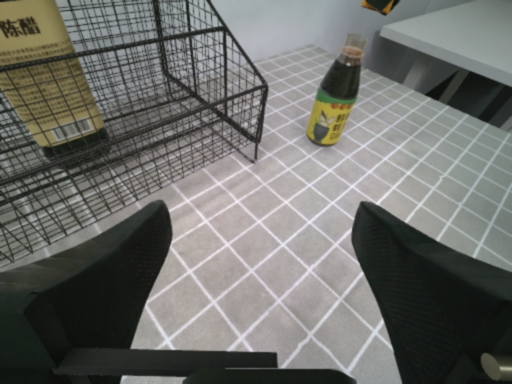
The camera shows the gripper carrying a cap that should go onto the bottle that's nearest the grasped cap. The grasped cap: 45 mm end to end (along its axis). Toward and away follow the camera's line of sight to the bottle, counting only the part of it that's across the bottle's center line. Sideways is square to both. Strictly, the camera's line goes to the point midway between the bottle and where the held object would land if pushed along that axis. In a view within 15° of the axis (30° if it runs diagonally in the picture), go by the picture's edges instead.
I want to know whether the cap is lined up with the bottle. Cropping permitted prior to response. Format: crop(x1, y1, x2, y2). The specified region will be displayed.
crop(300, 0, 400, 100)
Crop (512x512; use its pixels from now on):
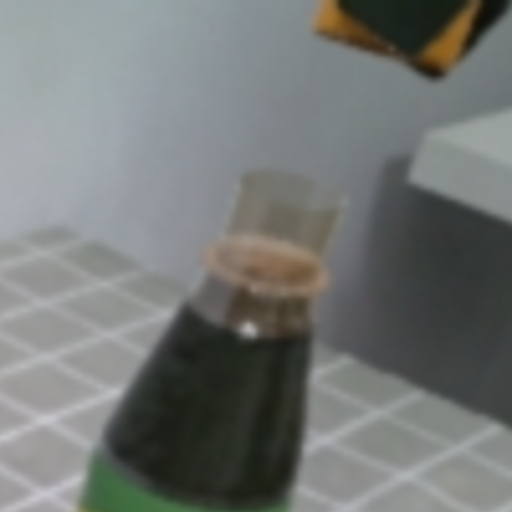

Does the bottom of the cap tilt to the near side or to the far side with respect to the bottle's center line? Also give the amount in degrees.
Near side, 14°

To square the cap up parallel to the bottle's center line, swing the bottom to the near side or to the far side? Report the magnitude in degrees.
Far side, 14°

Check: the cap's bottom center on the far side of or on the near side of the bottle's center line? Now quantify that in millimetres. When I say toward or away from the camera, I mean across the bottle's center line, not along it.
Can't tell exactly from this view: somewhere between 13.0 mm to the near side and 2.0 mm to the far side. A closer look or another angle would help.
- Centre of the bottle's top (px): (269, 254)
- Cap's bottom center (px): (379, 50)
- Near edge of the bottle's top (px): (262, 272)
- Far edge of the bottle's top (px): (276, 237)
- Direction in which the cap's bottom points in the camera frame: [-0.23, 0.78, 0.58]
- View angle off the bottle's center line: 73°
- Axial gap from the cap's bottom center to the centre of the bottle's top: 43.8 mm
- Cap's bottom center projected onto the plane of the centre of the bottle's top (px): (299, 264)
